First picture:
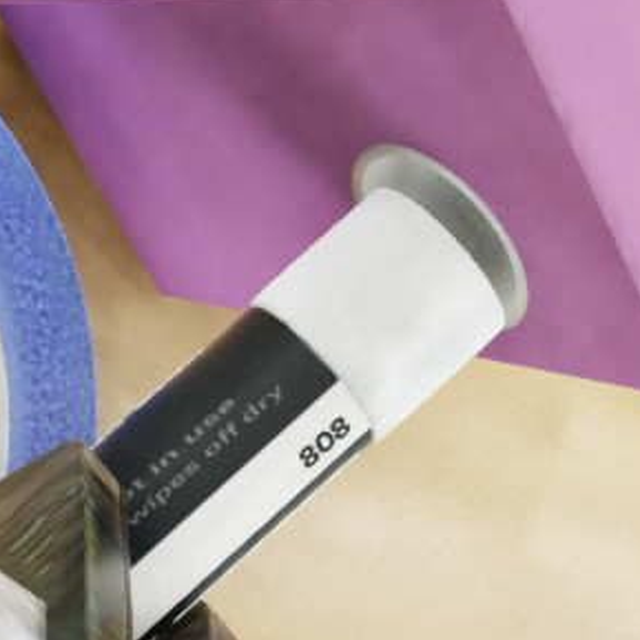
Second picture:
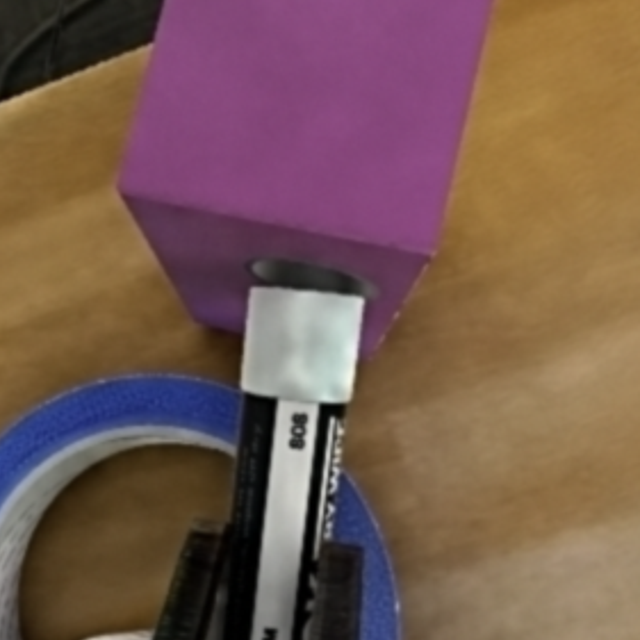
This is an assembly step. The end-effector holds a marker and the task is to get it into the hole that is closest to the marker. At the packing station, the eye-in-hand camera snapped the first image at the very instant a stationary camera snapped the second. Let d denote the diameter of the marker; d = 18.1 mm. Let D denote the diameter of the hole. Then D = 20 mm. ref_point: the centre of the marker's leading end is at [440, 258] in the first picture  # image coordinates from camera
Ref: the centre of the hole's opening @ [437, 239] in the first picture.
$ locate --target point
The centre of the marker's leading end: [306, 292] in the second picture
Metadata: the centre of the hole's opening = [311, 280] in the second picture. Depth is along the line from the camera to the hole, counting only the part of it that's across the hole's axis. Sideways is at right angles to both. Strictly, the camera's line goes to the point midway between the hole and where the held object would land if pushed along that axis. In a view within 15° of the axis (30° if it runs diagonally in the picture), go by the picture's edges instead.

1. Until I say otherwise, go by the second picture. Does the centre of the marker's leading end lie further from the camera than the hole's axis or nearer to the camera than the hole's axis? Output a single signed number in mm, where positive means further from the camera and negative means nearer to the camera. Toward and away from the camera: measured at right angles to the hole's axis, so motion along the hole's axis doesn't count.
-3.3
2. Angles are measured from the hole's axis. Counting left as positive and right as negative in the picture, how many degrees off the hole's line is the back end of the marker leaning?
-7°
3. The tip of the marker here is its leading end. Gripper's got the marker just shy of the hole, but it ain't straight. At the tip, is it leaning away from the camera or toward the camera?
Toward
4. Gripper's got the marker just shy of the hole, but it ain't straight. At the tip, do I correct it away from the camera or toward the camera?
Away
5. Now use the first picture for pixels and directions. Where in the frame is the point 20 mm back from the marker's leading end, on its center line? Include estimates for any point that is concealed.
[288, 395]
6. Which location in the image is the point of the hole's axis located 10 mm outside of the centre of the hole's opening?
[369, 300]
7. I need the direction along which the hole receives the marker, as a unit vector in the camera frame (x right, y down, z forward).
[0.69, -0.59, 0.43]
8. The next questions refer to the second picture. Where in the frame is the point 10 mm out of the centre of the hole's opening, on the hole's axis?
[297, 338]
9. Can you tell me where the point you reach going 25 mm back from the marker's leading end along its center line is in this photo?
[289, 444]
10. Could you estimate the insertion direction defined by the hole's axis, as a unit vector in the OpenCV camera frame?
[0.24, -0.97, 0.07]
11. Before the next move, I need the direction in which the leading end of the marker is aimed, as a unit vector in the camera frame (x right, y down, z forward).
[0.10, -0.99, -0.12]
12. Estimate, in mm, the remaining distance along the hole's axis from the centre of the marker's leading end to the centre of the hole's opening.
2.8 mm
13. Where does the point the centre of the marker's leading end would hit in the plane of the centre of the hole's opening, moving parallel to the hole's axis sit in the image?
[310, 275]
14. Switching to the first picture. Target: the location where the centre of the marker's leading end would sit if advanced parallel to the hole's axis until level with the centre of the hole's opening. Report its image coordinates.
[458, 241]
